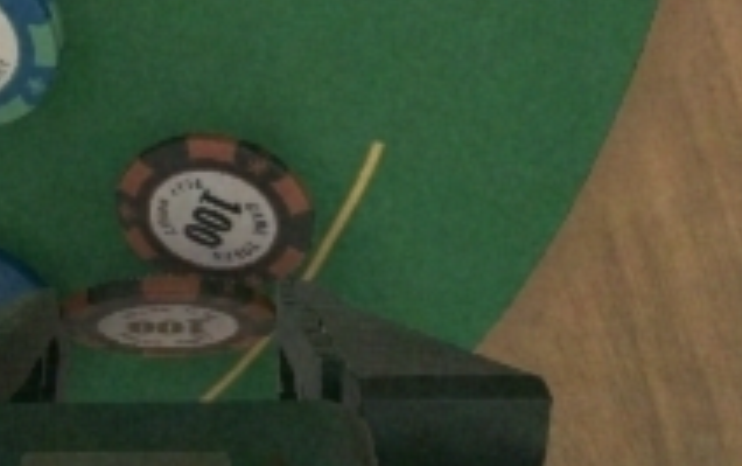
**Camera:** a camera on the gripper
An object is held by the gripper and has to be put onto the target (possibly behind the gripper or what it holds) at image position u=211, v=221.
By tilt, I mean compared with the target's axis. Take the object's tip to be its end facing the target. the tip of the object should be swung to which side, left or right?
right
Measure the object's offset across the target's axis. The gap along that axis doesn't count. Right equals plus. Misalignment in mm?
-3 mm
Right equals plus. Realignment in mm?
3 mm
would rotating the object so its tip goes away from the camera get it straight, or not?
yes
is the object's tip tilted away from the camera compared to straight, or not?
no
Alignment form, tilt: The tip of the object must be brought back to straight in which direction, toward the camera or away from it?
The tip must be brought back 24° away from the camera.
